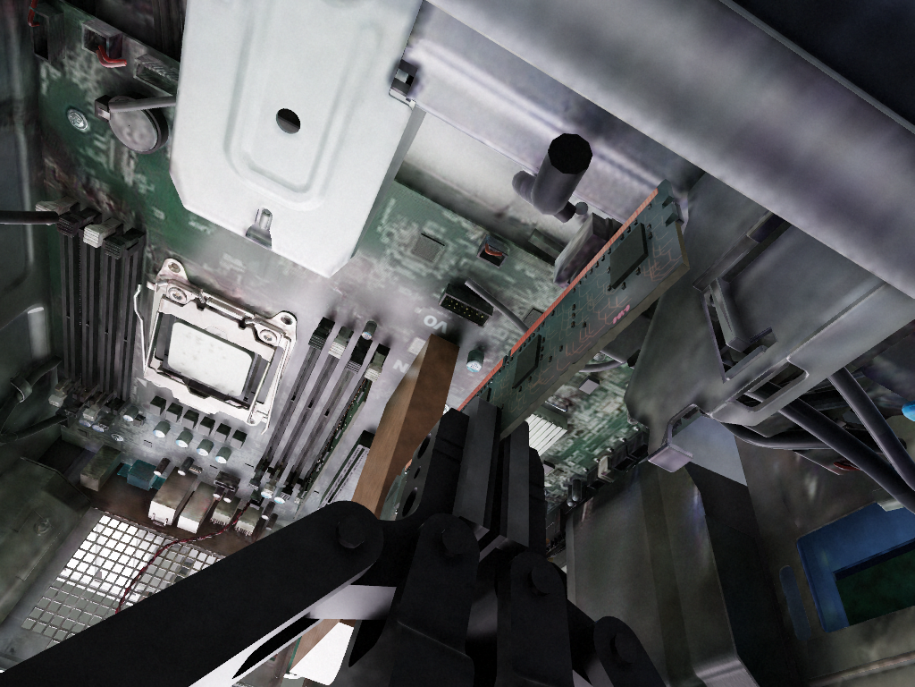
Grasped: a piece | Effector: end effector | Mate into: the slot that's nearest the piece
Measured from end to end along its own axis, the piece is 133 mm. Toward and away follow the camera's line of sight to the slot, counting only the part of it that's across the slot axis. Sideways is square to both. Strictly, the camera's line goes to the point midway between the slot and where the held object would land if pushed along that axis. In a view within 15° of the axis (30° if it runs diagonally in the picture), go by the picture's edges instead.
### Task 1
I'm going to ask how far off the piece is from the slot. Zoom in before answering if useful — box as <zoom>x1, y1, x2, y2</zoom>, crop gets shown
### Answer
<zoom>330, 200, 680, 550</zoom>
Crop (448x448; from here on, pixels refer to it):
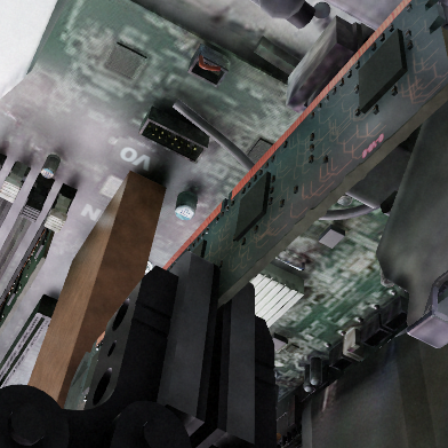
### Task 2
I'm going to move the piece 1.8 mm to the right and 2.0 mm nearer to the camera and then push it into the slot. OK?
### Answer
No. Swing the piece's back end 2° to the left, pivoting on its leading end. Then make that move, and push it straight in.
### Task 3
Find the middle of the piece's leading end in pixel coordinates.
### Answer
[80, 392]
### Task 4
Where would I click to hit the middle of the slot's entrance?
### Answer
[73, 412]
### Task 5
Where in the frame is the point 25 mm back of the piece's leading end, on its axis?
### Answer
[120, 352]
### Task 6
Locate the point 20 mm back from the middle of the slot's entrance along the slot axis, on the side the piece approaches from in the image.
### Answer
[101, 379]
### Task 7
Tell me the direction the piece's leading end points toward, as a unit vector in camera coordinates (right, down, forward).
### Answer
[-0.46, 0.59, 0.66]
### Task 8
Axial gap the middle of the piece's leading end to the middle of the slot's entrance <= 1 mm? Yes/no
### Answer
no
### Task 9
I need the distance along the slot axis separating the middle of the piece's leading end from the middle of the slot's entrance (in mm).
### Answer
6.4 mm
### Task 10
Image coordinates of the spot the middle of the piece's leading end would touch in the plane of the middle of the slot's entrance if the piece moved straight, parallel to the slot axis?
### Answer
[72, 403]
